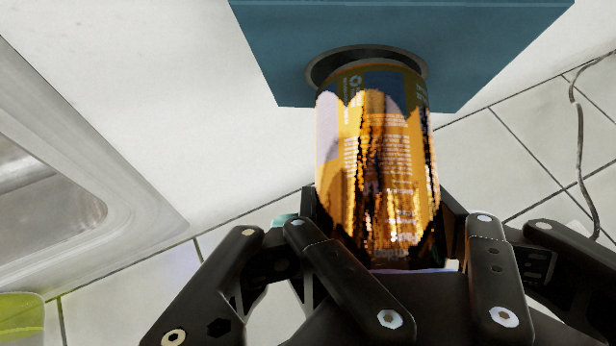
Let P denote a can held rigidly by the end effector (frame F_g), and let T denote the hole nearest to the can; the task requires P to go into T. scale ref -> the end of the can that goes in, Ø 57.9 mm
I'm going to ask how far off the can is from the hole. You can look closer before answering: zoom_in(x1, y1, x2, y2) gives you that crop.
zoom_in(160, 10, 480, 330)
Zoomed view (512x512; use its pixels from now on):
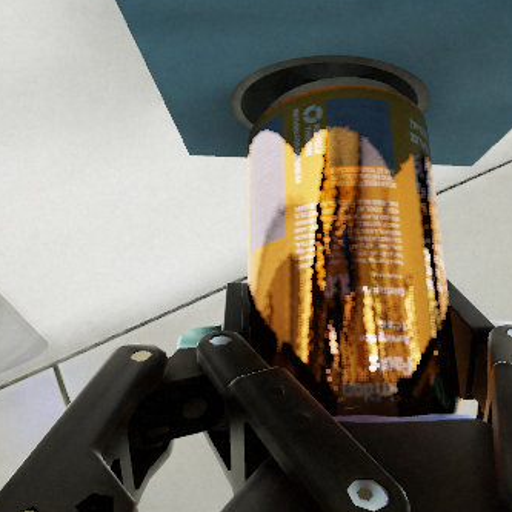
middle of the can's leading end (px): (333, 121)
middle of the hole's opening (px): (326, 109)
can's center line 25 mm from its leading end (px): (337, 189)
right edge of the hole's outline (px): (416, 109)
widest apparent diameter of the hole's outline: 177 px
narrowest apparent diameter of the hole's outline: 81 px
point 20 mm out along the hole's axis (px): (323, 165)
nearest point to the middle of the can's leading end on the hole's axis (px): (325, 122)
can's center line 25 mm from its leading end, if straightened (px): (329, 193)
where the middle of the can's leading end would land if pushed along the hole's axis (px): (333, 108)
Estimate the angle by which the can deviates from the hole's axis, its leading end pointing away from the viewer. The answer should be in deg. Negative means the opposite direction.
8
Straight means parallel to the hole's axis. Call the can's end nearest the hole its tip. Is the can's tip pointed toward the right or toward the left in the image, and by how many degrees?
Toward the left, 5°
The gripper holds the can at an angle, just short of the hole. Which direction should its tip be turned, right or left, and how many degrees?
Right, 5 degrees
